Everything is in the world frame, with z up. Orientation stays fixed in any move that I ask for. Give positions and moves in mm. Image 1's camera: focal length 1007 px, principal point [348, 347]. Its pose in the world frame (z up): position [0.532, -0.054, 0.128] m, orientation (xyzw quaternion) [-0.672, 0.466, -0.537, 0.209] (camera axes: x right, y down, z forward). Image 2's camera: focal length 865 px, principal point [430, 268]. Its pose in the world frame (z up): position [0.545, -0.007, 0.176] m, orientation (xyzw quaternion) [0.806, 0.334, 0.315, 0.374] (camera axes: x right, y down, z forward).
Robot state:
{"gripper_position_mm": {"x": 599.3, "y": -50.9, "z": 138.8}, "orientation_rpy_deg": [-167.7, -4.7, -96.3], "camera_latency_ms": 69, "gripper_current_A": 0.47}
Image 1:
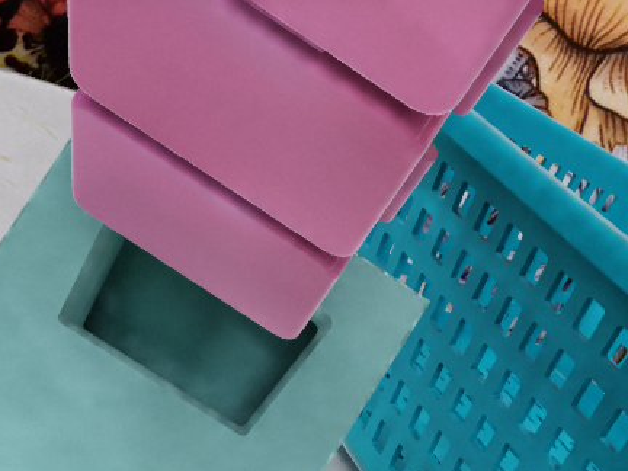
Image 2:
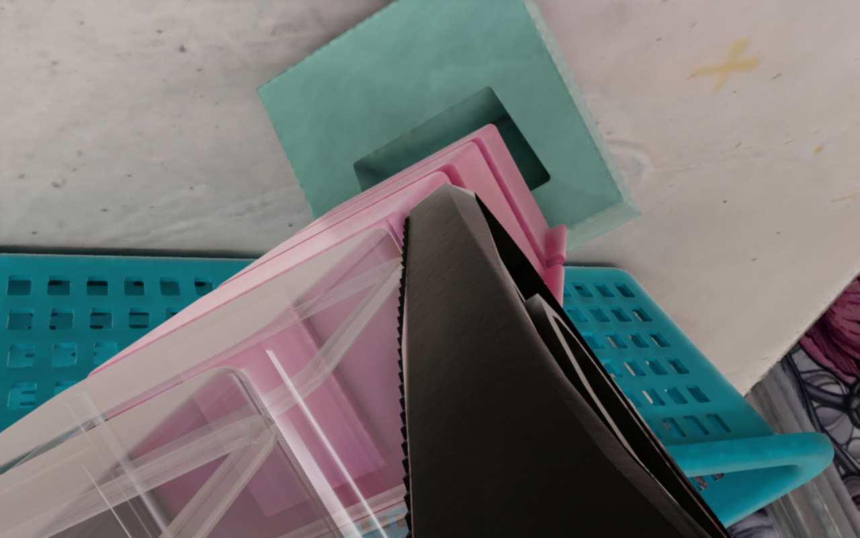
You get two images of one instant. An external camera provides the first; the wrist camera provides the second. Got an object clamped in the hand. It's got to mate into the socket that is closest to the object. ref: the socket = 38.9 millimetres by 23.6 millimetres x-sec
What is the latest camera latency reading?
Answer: 69 ms
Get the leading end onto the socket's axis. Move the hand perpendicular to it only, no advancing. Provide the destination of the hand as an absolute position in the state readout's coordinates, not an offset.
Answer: {"x": 593.6, "y": -51.8, "z": 126.5}
